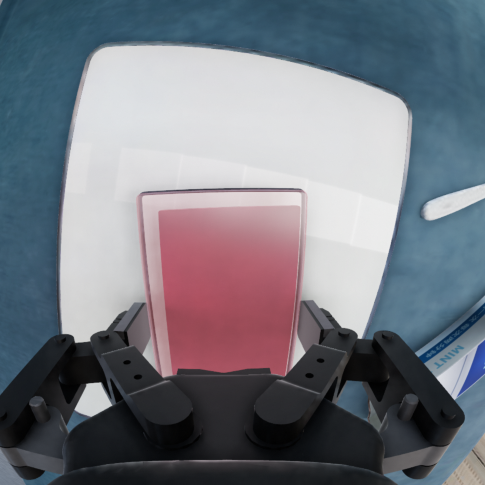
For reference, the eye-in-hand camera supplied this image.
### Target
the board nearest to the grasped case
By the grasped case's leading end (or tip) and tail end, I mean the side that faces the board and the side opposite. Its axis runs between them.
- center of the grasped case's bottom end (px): (223, 314)
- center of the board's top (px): (219, 284)
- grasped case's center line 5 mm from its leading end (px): (224, 318)
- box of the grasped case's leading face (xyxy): [138, 188, 304, 399]
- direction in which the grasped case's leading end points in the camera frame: [0.03, -0.25, 0.97]
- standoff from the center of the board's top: 0.0163 m
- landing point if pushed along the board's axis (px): (223, 303)
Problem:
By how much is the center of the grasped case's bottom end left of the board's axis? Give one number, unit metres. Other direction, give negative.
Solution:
-0.0026
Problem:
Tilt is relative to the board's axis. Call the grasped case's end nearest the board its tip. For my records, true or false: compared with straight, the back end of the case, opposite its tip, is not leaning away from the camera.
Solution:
False
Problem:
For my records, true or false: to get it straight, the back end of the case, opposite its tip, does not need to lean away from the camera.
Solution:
True
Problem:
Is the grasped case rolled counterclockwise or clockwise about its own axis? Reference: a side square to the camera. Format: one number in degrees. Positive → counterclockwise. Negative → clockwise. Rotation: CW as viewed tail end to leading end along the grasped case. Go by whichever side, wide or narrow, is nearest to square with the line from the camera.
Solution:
-1
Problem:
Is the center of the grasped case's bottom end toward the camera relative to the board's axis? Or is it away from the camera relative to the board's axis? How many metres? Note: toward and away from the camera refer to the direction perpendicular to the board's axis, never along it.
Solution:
away, 0.0125 m
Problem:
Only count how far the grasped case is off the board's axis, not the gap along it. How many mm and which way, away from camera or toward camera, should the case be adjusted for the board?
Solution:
12.5 mm toward the camera.
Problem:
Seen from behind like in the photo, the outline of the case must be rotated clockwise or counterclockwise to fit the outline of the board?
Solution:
clockwise
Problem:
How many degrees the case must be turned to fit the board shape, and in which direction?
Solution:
11° clockwise
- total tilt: 3°
